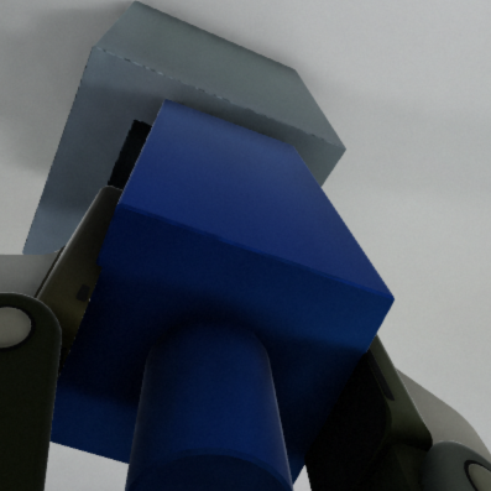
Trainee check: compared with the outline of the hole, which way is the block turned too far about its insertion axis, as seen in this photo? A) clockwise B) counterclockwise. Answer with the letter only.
B
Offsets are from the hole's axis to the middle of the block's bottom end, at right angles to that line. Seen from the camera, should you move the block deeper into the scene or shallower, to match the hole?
Deeper
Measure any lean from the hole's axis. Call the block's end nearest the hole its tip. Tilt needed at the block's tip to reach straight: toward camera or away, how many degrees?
Toward, 11.2°
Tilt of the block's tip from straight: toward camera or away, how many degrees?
Away, 11.2°
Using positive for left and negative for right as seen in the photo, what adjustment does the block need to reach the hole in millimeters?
+9.4 mm
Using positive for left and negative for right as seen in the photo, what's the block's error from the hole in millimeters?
-9.4 mm
